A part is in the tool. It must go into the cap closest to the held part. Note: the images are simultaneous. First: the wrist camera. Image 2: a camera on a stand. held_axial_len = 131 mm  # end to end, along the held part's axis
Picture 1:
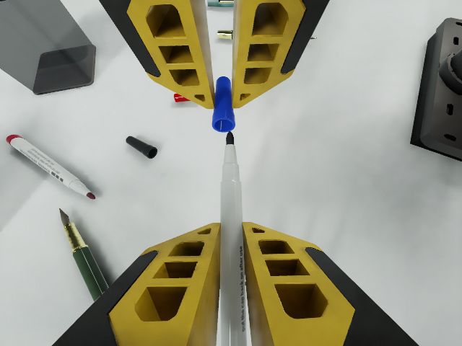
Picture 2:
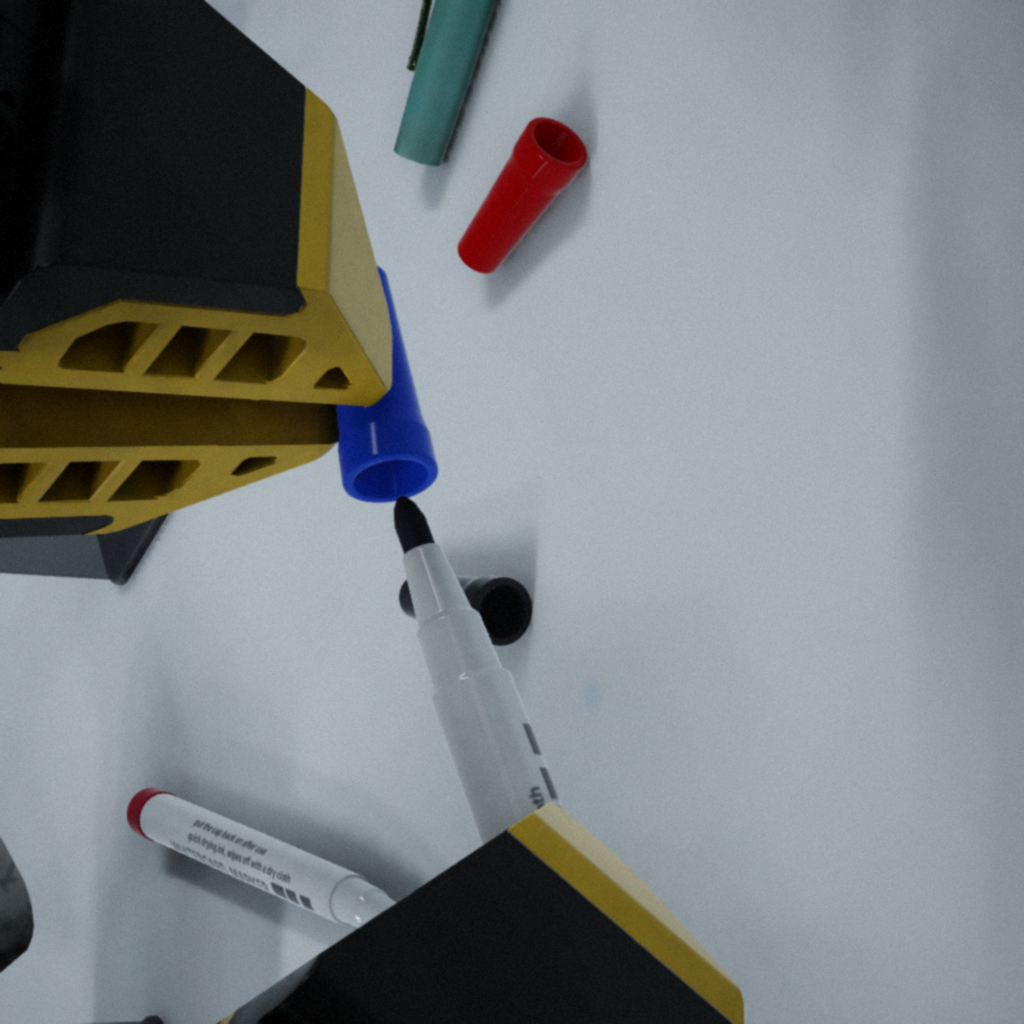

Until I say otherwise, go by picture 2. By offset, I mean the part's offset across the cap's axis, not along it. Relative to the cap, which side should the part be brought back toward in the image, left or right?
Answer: Left

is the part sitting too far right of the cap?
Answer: yes

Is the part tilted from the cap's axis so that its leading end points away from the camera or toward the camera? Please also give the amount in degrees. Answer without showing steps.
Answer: Toward, 7.0 degrees

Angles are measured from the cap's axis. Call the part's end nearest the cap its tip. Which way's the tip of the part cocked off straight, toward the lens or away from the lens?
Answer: Toward

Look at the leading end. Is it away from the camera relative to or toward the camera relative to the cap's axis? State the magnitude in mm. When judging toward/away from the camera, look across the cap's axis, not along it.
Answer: Toward, 4 mm

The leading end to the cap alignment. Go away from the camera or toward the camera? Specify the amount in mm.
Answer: Away, 4 mm

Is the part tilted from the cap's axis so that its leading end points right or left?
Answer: Left

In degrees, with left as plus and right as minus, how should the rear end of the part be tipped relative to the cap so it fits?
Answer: +9.2°
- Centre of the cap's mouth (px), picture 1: (223, 125)
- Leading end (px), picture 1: (229, 131)
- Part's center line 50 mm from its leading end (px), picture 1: (231, 222)
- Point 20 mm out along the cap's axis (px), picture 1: (223, 155)
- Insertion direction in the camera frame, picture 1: [-0.02, -0.92, 0.38]
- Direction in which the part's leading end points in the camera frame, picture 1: [-0.02, -0.98, 0.19]
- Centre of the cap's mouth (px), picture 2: (391, 479)
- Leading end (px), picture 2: (400, 497)
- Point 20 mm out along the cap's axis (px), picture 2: (413, 604)
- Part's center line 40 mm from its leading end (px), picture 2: (497, 759)
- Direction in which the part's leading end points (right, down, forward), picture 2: [-0.34, -0.88, 0.34]
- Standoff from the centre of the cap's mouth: 5 mm
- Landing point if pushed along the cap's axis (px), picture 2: (395, 465)
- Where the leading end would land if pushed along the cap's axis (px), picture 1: (229, 123)

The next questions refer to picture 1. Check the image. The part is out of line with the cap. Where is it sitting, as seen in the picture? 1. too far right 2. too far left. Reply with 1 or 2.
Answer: 1

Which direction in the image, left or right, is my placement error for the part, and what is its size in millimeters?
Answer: Right, 4 mm
